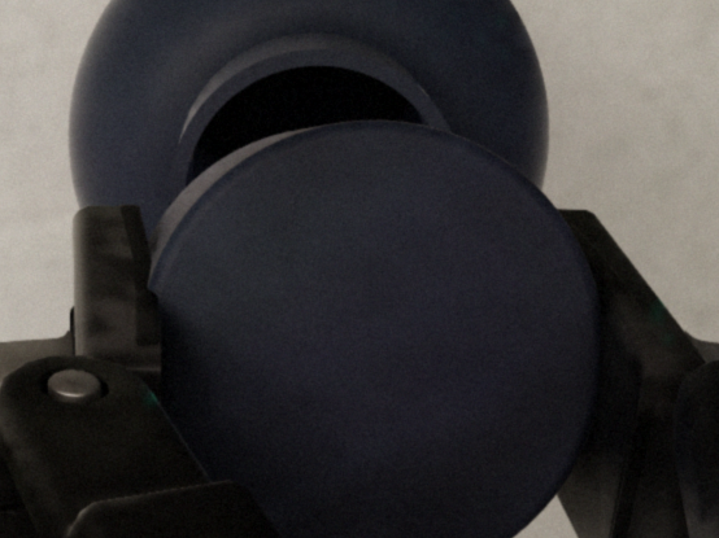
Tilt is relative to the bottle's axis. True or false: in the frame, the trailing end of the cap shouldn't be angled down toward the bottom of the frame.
False
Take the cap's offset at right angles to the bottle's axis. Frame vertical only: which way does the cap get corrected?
Toward the top
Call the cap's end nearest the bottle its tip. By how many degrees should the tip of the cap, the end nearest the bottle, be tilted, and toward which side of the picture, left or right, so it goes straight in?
6° to the right
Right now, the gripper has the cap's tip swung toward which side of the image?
Left
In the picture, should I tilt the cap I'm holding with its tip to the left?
No
